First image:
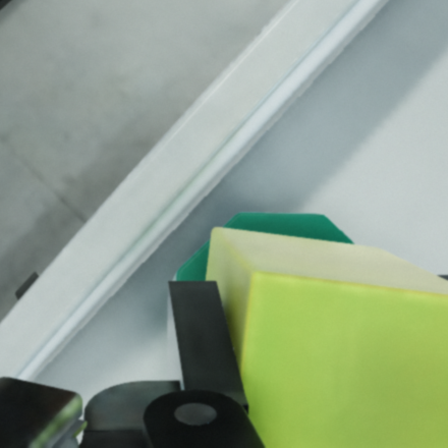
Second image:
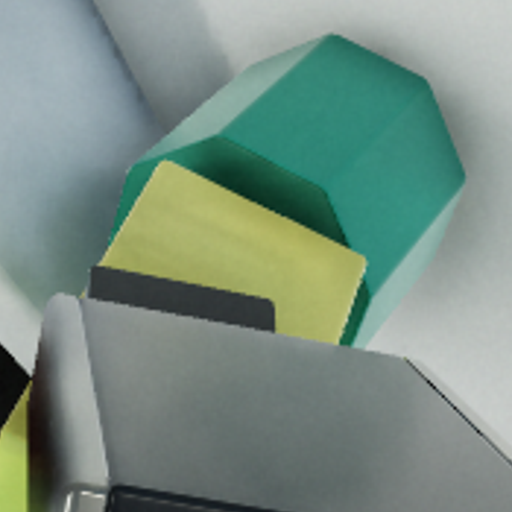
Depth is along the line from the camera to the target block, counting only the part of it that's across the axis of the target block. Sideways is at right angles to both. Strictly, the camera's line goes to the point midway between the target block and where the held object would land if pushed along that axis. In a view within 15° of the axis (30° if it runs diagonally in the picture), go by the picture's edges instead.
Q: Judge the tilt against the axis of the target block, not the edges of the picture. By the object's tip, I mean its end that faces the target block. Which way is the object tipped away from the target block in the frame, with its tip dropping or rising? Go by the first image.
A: rising
